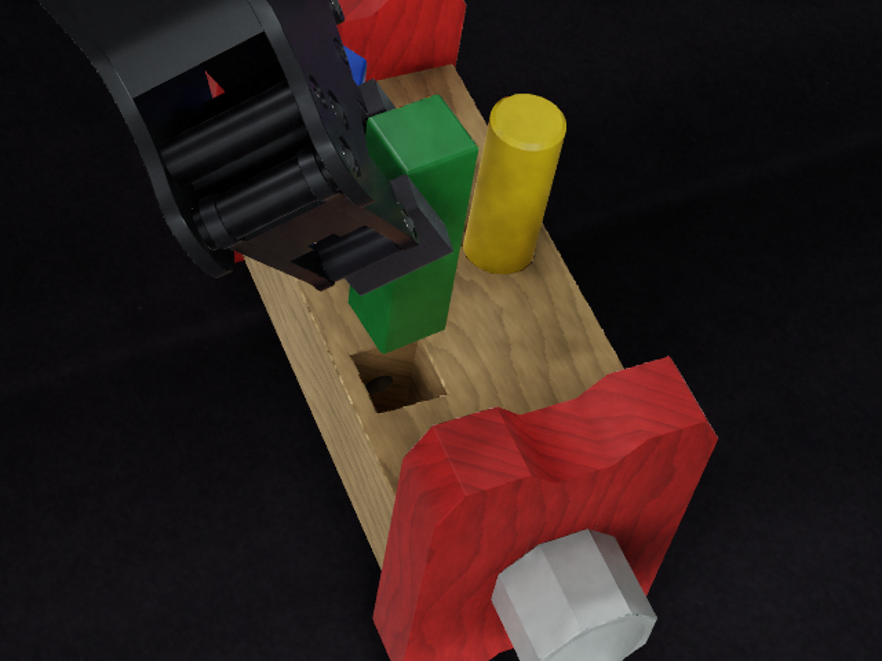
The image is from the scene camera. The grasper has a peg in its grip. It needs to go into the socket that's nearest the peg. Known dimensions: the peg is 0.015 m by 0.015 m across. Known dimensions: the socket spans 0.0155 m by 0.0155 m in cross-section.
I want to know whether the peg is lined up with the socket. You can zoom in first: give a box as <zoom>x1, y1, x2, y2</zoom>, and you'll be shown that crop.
<zoom>160, 140, 520, 500</zoom>
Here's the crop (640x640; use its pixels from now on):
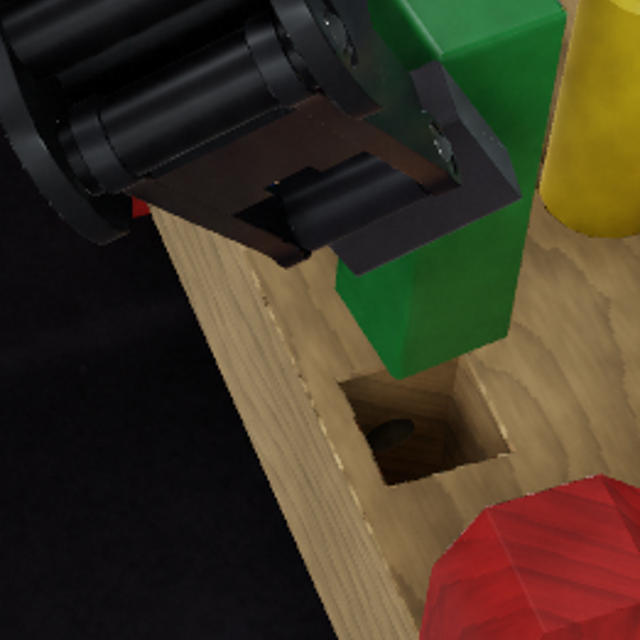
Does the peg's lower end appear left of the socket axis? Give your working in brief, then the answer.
Lower end at (421, 313), socket at (425, 415)
Gap along the axis ≈ 20.0 mm
Pushed straight in, it lands at (404, 415)
Its miss has a component of 20.4 px left
Scale that way ≈ 8.63 px/mm
Offset = 20.4 / 8.63 = 2.4 mm
Answer: Yes
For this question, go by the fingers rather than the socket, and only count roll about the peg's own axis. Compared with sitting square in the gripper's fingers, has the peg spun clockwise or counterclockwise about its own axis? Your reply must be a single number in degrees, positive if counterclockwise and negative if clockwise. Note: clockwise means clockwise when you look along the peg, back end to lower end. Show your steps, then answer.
Across its lower end, its midline runs from (361, 336) to (480, 289)
Square in the fingers, that would run from (355, 323) to (486, 302)
So it's rolled about 14° counterclockwise
Answer: +14
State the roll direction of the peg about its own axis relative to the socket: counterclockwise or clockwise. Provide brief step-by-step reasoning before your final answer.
Across its lower end, its midline runs from (361, 336) to (480, 289)
Matched to the socket, that would run from (358, 330) to (483, 295)
So it's rolled about 7° counterclockwise
Answer: Counterclockwise
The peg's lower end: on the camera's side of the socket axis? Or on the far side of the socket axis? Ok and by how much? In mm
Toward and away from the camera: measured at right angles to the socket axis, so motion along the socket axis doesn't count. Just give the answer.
Camera's side, 0.5 mm
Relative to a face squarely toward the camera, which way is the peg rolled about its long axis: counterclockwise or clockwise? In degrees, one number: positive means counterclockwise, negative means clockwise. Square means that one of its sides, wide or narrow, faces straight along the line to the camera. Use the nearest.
+36
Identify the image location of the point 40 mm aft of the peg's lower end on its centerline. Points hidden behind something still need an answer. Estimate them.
(455, 78)
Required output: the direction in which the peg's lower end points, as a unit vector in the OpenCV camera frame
[-0.11, 0.58, 0.81]
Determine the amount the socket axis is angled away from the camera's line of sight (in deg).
35°
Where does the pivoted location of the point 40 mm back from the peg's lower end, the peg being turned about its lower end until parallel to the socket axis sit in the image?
(459, 77)
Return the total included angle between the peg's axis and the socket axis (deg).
1°
